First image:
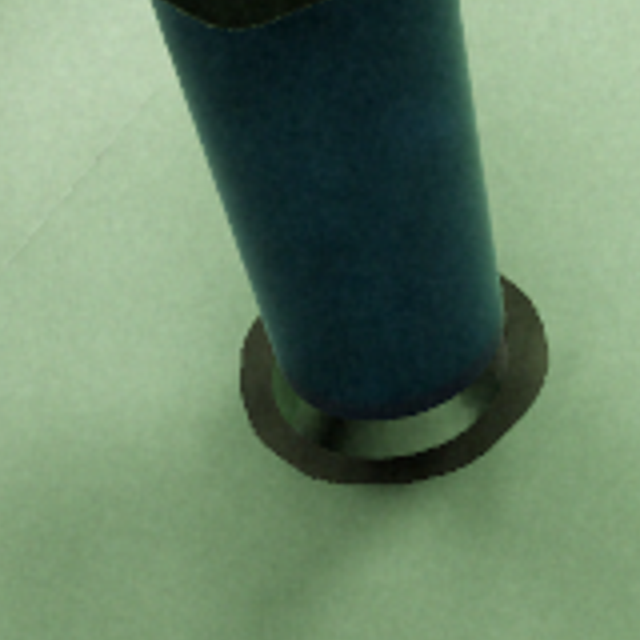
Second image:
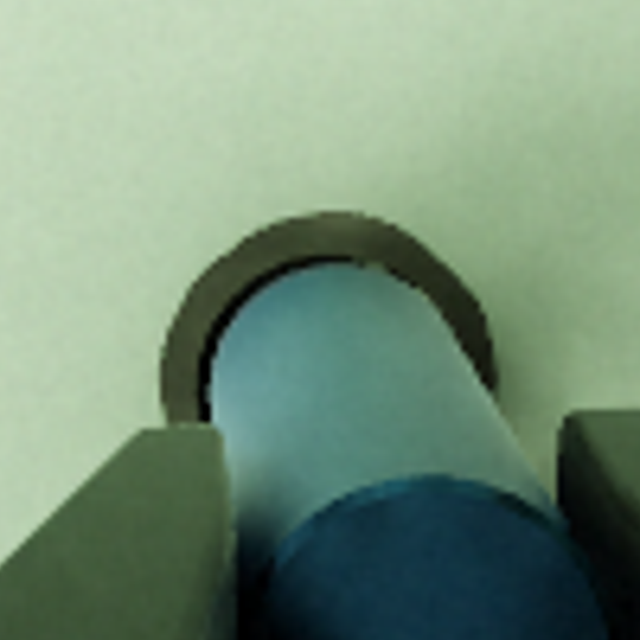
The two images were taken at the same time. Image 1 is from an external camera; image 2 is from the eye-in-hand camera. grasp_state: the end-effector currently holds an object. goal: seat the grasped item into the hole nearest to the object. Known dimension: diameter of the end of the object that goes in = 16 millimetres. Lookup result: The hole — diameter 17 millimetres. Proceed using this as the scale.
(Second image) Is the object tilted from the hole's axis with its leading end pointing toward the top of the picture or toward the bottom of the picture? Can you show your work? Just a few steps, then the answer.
Leading end at (337, 389)
30 mm back along its center line: (382, 529)
If it were straight, that would be at (386, 508)
The difference has a component of 21.4 px toward the bottom of the picture
At about 20.48 px/mm, that's 21.4 / 20.48 = 1.0 mm
Its back end leans asin(1.0 / 30) = 2° that way, so its leading end points toward the top of the picture
Answer: up
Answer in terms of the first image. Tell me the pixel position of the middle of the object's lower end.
(389, 333)
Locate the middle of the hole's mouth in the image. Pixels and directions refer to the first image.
(387, 360)
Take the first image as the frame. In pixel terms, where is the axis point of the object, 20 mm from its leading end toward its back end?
(333, 96)
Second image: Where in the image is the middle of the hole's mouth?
(328, 388)
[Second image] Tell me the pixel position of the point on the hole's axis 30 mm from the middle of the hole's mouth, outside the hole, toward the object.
(374, 503)
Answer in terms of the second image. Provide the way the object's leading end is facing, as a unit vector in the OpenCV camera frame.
[-0.05, 0.01, 1.00]
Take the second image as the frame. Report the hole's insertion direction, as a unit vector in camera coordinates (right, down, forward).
[-0.06, 0.04, 1.00]
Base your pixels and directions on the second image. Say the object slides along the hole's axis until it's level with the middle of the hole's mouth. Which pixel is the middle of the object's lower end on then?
(333, 380)
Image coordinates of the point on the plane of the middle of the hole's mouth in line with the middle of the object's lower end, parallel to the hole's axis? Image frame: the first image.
(395, 362)
